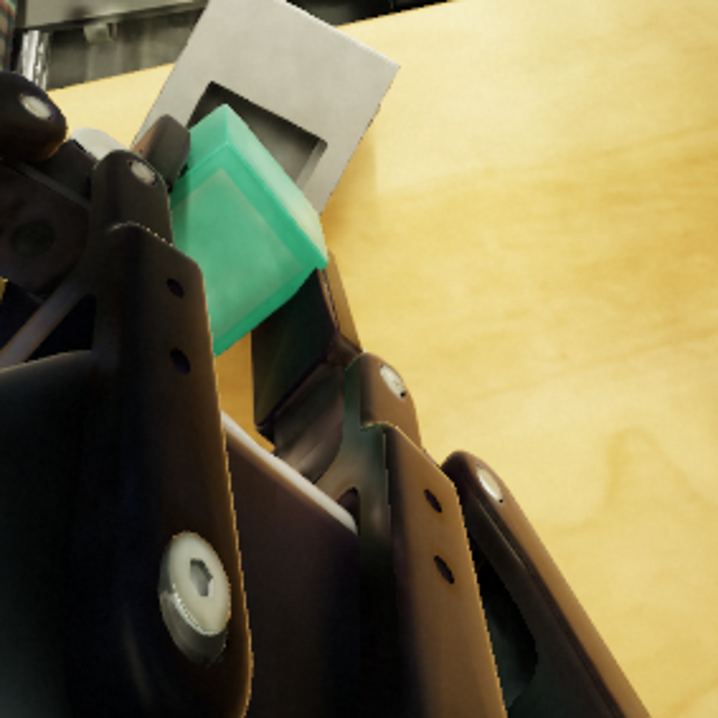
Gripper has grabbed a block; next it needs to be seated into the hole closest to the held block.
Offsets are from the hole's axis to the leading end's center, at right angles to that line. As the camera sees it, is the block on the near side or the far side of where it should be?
the near side
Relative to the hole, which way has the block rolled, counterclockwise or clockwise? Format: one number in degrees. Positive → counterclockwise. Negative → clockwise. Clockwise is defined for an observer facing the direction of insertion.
-23
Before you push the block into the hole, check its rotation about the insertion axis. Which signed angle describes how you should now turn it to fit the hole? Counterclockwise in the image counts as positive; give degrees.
+23°
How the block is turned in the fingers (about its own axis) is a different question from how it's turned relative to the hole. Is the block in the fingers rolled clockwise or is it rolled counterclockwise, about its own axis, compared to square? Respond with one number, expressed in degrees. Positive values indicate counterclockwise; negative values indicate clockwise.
-10
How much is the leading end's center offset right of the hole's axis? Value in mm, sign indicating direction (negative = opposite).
-4.4
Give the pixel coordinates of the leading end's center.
[217, 200]
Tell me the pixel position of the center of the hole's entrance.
[239, 166]
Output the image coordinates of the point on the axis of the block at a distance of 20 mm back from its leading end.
[213, 240]
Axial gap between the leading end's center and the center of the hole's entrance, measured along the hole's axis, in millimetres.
32.2 mm
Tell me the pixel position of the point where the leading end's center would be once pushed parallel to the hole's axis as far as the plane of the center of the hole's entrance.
[225, 160]
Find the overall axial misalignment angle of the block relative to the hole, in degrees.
3°
